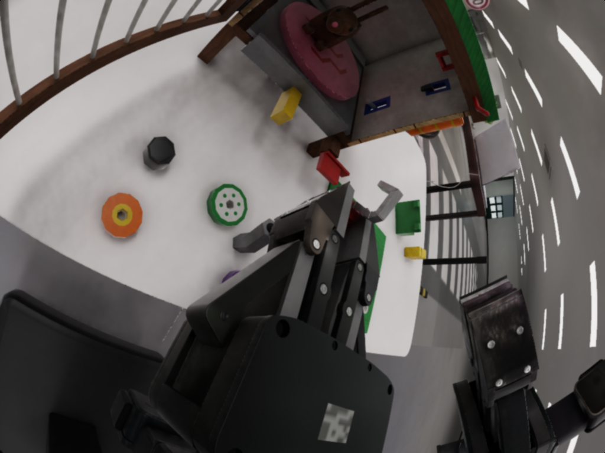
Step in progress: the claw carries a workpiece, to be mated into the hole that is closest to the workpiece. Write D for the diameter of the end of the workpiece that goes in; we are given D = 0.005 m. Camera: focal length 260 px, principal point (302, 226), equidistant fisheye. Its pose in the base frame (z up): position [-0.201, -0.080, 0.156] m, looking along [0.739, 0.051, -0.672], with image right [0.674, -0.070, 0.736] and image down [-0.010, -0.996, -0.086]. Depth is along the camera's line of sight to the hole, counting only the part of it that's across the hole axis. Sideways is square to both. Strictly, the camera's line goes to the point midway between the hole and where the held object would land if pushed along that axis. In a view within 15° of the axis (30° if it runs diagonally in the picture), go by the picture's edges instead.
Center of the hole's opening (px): (272, 228)
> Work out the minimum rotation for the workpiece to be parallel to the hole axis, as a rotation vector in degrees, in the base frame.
[-11, 0, 0]
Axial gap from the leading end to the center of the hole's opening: 2 mm
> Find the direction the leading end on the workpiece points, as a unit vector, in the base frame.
[0.01, -0.16, -0.99]
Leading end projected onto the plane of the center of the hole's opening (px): (268, 238)
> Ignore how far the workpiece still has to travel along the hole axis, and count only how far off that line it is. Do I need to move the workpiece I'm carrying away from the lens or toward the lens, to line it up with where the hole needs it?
I need to move it away from the lens.
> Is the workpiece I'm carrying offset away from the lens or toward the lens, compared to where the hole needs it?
It's offset toward the lens.
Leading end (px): (270, 237)
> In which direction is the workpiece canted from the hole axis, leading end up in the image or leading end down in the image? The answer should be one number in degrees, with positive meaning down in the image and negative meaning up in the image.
-10
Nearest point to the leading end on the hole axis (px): (273, 227)
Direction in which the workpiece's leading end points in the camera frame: [-0.71, 0.25, 0.66]
